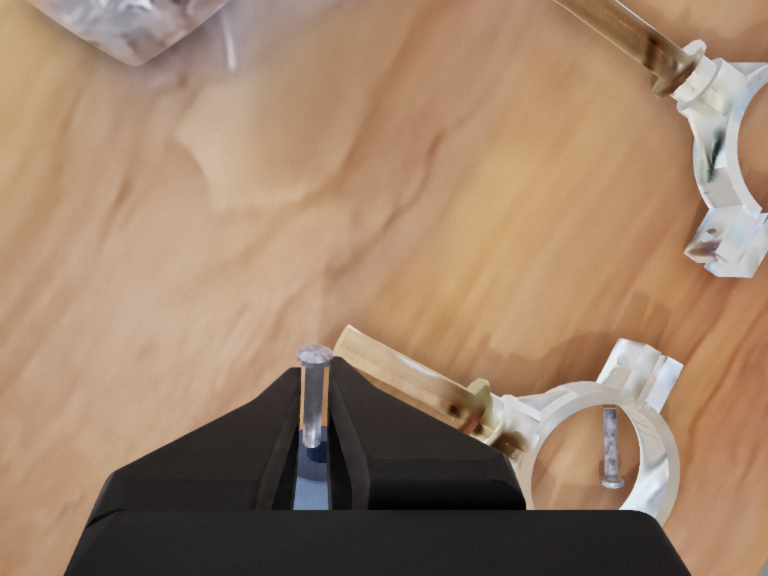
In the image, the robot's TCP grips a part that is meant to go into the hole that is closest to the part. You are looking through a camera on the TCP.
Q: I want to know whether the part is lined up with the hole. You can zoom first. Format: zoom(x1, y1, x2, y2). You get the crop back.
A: zoom(200, 330, 430, 560)
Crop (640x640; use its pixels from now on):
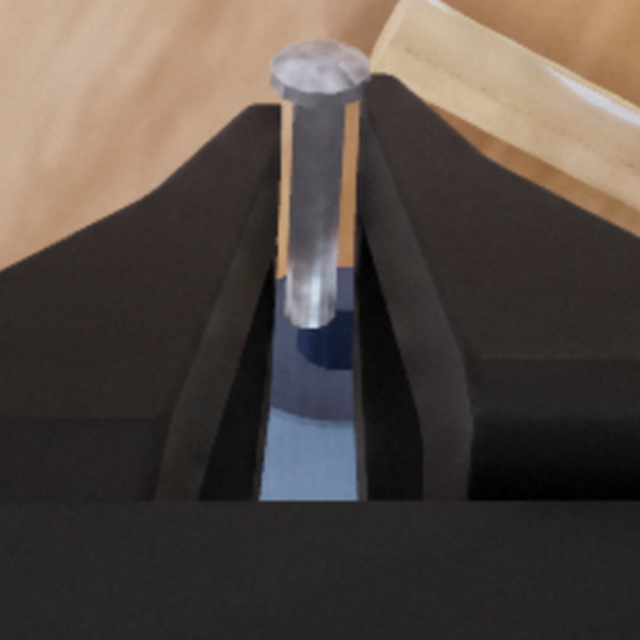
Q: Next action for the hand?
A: Tilt the part's back end 2° away from the camera, pivoting on its leading end. Move the part 3.1 mm right and 4.7 mm away from the camera. Then guide it straight in.
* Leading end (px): (309, 311)
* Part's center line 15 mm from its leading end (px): (316, 177)
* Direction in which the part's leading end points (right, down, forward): [-0.09, 0.89, 0.45]
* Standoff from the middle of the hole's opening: 7.0 mm
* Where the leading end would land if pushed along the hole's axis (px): (307, 372)
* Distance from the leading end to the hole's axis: 5.7 mm
